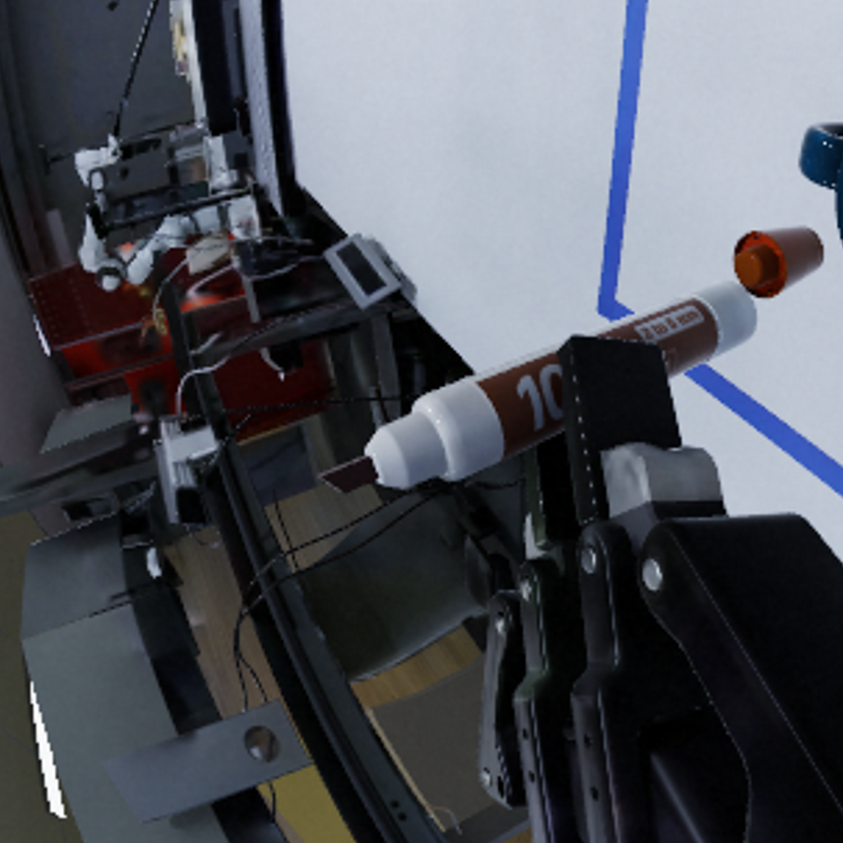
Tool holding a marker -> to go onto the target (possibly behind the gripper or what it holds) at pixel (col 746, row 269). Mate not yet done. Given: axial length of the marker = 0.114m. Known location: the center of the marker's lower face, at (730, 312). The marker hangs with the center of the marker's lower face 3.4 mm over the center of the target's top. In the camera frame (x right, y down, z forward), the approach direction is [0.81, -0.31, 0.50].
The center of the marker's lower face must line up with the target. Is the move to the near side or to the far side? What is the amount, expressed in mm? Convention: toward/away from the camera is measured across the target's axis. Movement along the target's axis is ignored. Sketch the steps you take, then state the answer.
Leading end at (730, 312), target at (746, 269)
Gap along the axis ≈ 3.4 mm
Pushed straight on, it lands at (738, 309)
Its miss has a component of 21.4 px to the far side
Scale that way ≈ 2.67 px/mm
Offset = 21.4 / 2.67 = 8.0 mm
Answer: Near side, 8.0 mm
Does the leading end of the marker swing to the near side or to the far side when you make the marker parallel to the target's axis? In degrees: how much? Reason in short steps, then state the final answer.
Leading end at (730, 312)
50 mm back along its center line: (596, 371)
If it were straight, that would be at (584, 371)
The difference has a component of 10.8 px to the near side
At about 2.36 px/mm, that's 10.8 / 2.36 = 4.6 mm
Its back end leans asin(4.6 / 50) = 5° that way, so its leading end points to the far side
Answer: Near side, 5°
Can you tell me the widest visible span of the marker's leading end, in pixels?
67 px
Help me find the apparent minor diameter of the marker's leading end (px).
51 px
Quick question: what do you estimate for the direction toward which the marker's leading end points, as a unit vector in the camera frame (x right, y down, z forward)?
[0.76, -0.31, 0.57]
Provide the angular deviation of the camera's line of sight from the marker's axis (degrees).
40°
